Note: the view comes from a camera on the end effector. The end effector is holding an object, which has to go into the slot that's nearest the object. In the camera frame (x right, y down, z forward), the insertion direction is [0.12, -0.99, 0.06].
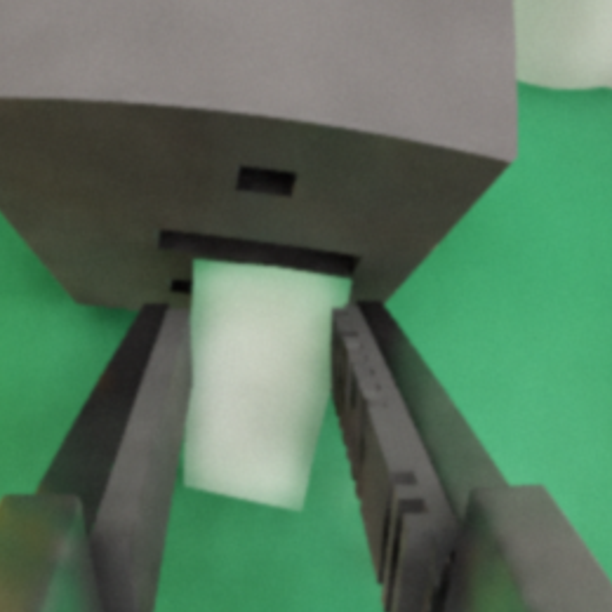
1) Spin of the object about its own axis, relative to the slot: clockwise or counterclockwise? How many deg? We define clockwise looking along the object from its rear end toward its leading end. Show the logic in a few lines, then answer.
Across its leading end, its midline runs from (196,257) to (352,278)
Matched to the slot, that would run from (194,256) to (351,279)
So it's rolled about 7° counterclockwise
=> Counterclockwise, 7°
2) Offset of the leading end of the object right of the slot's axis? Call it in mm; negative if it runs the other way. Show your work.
Leading end at (273,267), slot at (256,251)
Gap along the axis ≈ 0.4 mm
Pushed straight in, it lands at (273,264)
Its miss has a component of 19.4 px right
Scale that way ≈ 7.09 px/mm
Offset = 19.4 / 7.09 = 2.7 mm
=> 2.7
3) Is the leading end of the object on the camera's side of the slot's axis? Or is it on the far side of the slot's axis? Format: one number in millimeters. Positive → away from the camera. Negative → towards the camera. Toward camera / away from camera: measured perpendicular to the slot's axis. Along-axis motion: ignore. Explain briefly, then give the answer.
Leading end at (273,267), slot at (256,251)
Gap along the axis ≈ 0.4 mm
Pushed straight in, it lands at (273,264)
Its miss has a component of 10.7 px away from the camera
Scale that way ≈ 2.25 px/mm
Offset = 10.7 / 2.25 = 4.8 mm
=> 4.8
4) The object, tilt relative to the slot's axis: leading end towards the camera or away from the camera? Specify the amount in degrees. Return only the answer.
Towards, 12°
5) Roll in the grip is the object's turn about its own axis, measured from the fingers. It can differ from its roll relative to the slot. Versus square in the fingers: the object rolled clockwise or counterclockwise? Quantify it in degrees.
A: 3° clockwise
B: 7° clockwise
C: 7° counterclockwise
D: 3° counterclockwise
C
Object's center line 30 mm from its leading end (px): (244,470)
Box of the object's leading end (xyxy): [194, 256, 352, 279]
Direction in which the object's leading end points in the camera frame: [0.14, -0.98, -0.15]
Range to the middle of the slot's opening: 9.6 cm
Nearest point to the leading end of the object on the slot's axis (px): (255,254)
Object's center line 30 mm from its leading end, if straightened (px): (247,474)
